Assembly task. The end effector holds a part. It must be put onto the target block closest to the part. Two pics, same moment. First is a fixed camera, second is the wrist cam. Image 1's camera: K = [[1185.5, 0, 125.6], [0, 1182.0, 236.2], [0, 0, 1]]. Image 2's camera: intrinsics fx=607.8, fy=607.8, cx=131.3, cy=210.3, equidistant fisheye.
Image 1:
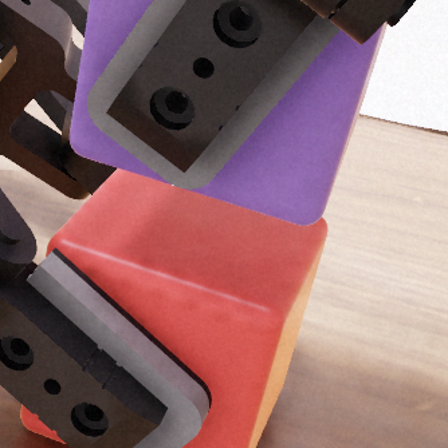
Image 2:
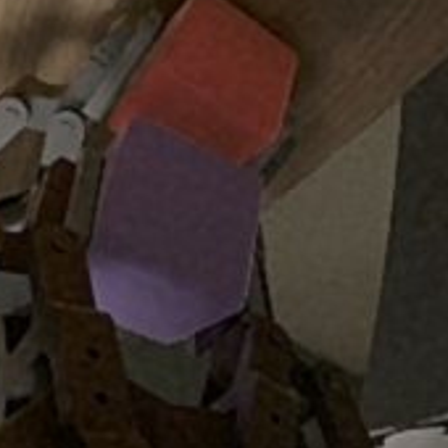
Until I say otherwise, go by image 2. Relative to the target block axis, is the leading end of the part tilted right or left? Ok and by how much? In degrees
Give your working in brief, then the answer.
Leading end at (169,176)
30 mm back along its center line: (146,266)
If it were straight, that would be at (135,261)
The difference has a component of 12.5 px right
At about 3.76 px/mm, that's 12.5 / 3.76 = 3.3 mm
Its tail end leans asin(3.3 / 30) = 6° that way, so its leading end points left
Answer: Left, 6 degrees

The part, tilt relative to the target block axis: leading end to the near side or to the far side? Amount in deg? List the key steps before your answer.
If it were straight, the part would be seen about 54° from end-on
It's seen about 55° from end-on
Its tail end leans 55 - 54 = 1° to the far side, so its leading end points to the near side
Answer: Near side, 1 degree

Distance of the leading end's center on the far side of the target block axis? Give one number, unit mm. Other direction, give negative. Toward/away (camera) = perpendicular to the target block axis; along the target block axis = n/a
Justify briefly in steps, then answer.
Image 2: leading end at (169,176), target block at (186,134)
Image 1: leading end at (219,136), target block at (198,224)
Let g be the gap along the axis, d the offset away from image 2's camera, and s the offset to the right in image 2
s ≈ 0.1 mm
In image 2 it looks 13.2 mm out along the axis: 0.77 g + 0.64 d = 13.2
In image 1 it looks 0.1 mm across the axis (right is positive): -0.99 d + 0.11 s = 0.1
Solving: g = 17.2 mm, d = -0.1 mm
Answer: -0.1

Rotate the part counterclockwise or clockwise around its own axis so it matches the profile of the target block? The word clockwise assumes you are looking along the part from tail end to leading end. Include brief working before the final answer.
Across its leading end, its midline runs from (107,146) to (228,204)
Matched to the target block, that would run from (108,144) to (226,206)
So it's rolled about 3° counterclockwise
Answer: Clockwise

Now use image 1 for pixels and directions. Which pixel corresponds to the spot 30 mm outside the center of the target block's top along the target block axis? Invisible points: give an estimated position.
(234,67)

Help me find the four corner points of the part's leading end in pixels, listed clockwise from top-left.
(142,55), (355,118), (312,236), (64,157)

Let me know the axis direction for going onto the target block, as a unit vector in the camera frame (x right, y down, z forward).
[-0.17, 0.85, 0.49]

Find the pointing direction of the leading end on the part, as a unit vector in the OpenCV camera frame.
[-0.16, 0.80, 0.58]

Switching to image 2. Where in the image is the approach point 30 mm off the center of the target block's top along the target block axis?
(155,210)

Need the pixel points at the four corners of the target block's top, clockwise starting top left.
(164,62), (277,140), (204,192), (105,129)

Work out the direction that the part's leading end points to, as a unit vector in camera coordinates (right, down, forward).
[0.24, -0.82, 0.51]

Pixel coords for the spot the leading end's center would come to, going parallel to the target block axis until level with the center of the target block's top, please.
(187,134)

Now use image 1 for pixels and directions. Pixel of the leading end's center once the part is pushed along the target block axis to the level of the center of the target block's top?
(198,224)
